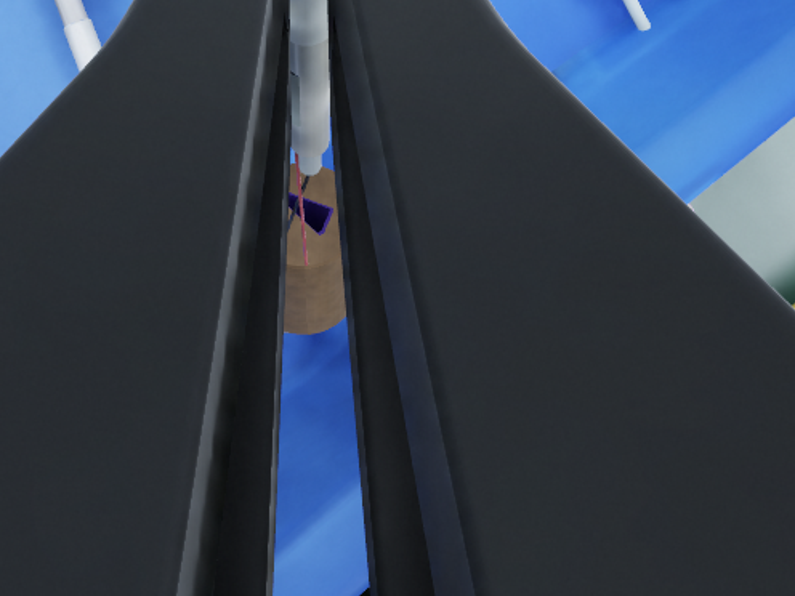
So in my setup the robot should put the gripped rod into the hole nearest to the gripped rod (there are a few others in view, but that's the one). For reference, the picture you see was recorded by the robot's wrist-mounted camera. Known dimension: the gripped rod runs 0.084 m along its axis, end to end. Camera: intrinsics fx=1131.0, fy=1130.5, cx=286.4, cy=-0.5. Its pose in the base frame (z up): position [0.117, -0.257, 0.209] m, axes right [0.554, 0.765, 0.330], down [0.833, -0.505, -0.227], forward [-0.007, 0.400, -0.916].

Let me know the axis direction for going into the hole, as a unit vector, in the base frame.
[0.55, 0.00, -0.83]
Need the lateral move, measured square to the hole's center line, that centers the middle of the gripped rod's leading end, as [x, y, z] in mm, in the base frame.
[-4.7, 6.3, -3.1]
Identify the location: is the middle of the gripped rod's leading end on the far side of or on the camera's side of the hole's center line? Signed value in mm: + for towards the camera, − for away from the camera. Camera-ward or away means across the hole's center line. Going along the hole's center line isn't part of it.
8.4
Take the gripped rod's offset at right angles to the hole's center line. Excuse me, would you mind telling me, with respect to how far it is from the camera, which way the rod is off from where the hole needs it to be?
Too near the camera
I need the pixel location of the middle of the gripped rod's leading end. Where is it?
(292, 259)
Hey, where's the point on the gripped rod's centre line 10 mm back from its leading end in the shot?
(290, 221)
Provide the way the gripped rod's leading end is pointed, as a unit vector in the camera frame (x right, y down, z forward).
[0.03, 0.64, 0.77]
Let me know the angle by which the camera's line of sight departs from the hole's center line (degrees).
30
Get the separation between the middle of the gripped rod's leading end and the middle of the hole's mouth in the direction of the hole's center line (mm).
2.8
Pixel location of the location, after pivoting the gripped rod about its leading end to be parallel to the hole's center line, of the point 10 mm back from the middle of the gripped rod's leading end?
(290, 220)
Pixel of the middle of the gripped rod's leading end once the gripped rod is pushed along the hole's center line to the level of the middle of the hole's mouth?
(292, 269)
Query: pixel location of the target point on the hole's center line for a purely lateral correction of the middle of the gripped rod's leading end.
(301, 202)
